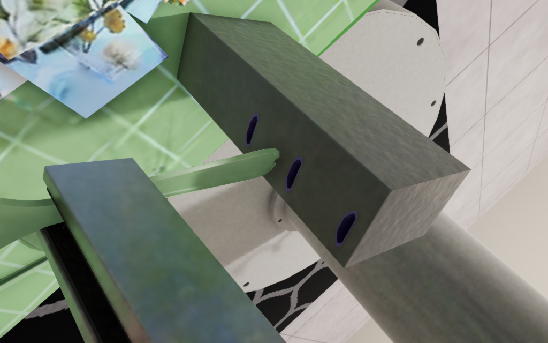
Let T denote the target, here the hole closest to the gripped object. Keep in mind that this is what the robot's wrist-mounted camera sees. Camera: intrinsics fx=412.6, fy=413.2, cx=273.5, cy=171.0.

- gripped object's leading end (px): [275, 159]
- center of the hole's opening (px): [292, 173]
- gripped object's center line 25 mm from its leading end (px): [234, 168]
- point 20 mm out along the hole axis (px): [256, 179]
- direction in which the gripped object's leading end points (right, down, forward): [0.63, -0.17, 0.76]
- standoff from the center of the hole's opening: 9.0 mm
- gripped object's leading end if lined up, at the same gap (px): [277, 176]
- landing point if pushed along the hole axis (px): [291, 156]
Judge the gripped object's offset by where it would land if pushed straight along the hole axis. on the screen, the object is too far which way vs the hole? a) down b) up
b
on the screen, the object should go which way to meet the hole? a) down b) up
a
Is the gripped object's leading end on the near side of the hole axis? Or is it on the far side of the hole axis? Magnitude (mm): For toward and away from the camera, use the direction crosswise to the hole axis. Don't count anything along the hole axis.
near side, 0.9 mm
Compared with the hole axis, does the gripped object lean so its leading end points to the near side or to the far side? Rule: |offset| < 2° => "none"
far side
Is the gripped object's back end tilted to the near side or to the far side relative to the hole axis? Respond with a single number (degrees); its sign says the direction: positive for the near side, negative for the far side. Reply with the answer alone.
11
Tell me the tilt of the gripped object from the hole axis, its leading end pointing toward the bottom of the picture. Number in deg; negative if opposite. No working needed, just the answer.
-4
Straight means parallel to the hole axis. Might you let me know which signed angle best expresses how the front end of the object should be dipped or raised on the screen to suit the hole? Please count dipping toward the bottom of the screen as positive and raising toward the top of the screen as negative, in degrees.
+4°
